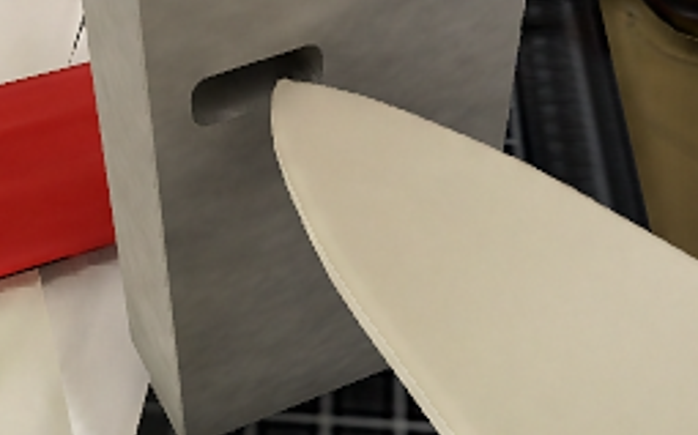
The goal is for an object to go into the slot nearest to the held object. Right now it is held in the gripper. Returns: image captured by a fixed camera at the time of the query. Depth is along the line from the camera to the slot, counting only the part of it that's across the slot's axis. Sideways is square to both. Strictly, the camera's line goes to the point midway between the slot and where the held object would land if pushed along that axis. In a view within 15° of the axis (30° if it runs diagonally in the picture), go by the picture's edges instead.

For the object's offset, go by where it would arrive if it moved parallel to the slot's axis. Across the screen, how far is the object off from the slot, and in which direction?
1.4 mm to the right
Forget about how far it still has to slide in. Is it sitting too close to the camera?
No
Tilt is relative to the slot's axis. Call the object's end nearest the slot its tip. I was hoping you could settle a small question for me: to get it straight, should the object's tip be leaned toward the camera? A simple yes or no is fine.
Yes
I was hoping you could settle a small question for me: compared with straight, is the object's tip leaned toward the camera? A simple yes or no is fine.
No
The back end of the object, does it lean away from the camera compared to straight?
No
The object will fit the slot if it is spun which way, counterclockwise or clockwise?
clockwise
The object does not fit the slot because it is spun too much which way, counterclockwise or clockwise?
counterclockwise
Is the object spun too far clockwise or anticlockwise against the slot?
anticlockwise
